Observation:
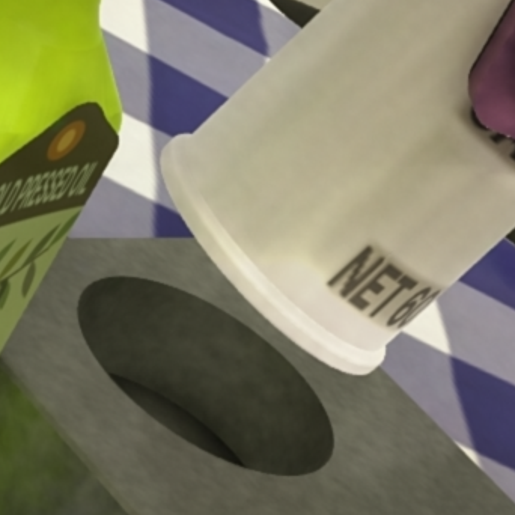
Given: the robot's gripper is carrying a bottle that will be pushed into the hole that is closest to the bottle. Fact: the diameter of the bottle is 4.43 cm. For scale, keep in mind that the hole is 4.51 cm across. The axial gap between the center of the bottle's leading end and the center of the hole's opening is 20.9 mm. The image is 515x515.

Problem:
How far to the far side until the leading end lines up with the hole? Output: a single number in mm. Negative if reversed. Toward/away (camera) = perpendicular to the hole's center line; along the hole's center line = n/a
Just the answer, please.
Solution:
0.8

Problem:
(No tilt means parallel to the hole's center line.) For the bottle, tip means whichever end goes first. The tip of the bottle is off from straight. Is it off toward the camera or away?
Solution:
toward

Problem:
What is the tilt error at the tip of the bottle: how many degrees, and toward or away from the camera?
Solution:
6° toward the camera

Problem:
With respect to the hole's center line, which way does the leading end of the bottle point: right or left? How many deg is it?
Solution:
Left, 12°

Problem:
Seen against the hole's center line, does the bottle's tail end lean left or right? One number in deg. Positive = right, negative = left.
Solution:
12

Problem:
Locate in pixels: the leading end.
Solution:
(268, 259)

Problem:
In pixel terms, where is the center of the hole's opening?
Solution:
(208, 372)

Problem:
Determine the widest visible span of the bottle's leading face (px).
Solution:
304 px

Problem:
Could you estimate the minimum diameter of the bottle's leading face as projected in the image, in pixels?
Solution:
83 px

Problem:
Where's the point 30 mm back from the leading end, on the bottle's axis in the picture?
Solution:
(422, 115)

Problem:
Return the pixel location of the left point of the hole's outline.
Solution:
(85, 288)

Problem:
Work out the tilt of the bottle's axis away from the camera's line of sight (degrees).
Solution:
74°

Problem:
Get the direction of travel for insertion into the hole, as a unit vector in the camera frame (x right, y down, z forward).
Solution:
[-0.49, 0.71, 0.51]

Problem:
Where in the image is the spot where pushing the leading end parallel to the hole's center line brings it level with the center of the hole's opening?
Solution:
(195, 366)

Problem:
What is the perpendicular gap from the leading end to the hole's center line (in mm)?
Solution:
2.2 mm
